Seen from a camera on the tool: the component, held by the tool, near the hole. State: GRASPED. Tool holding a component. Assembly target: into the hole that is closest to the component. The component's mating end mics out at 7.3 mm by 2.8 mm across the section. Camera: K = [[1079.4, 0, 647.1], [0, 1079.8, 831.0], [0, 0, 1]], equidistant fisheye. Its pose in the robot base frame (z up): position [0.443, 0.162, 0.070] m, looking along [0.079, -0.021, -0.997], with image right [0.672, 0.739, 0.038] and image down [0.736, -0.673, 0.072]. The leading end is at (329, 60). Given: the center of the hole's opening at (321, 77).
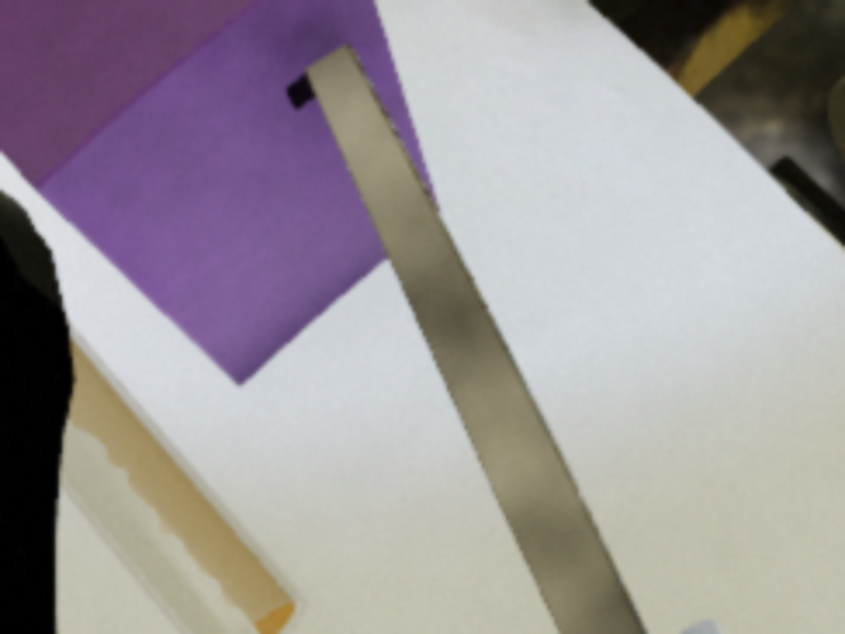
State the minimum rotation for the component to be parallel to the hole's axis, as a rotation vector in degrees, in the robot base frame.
[0, -2, 17]
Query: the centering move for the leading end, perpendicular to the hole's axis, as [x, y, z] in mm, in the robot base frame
[0.0, 0.3, -9.4]
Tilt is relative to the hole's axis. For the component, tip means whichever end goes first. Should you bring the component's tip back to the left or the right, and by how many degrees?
The left, 17.3°
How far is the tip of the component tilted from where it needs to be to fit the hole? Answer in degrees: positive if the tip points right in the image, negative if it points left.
+17.3°
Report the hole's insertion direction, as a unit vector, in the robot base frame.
[-1.00, 0.00, 0.00]
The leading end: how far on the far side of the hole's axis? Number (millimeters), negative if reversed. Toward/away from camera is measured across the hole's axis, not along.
-9.1
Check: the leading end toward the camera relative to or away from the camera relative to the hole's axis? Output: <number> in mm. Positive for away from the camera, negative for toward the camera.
-9.1
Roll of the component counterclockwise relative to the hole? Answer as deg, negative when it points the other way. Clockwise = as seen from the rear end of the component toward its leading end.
+12.0
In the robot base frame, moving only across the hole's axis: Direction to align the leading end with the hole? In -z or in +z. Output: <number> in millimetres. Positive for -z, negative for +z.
+9.4
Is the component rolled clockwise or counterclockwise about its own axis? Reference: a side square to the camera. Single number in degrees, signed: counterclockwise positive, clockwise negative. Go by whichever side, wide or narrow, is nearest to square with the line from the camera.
+9.5
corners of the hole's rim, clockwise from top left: (284, 89), (347, 42), (356, 65), (295, 111)
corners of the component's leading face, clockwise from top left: (302, 68), (346, 42), (355, 52), (312, 78)
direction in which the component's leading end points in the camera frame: [-0.42, -0.90, -0.11]
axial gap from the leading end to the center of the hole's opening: 5.8 mm
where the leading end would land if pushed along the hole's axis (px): (301, 37)
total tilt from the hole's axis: 17.5°
